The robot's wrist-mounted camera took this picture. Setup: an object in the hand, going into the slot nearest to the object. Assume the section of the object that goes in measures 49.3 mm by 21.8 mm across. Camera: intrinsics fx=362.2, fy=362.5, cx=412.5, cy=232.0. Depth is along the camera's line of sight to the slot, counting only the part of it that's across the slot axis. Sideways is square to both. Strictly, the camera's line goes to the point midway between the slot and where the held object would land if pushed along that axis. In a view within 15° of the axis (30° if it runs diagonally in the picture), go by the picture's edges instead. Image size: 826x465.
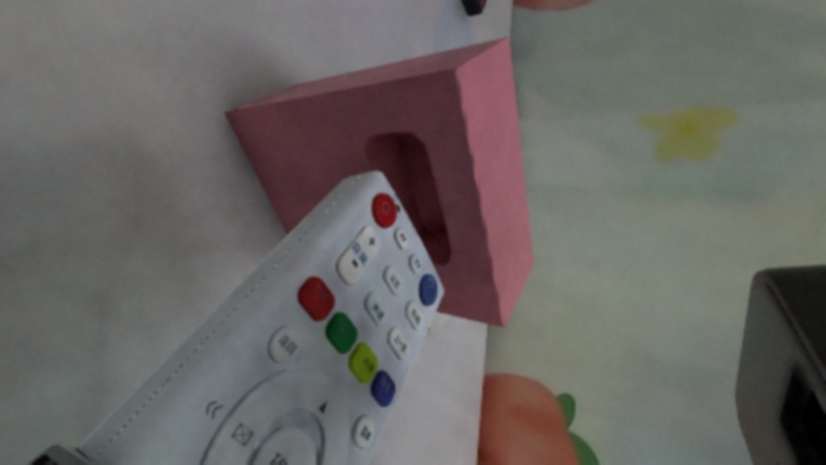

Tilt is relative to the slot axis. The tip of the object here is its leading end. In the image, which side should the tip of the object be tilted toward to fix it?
Right
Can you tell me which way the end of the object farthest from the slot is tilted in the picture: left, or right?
Right
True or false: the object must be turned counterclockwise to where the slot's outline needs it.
False
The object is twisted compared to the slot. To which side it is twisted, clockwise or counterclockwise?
Counterclockwise
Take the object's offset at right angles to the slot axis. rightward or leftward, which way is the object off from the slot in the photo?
rightward
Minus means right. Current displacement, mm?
-4 mm
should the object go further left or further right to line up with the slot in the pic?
further left
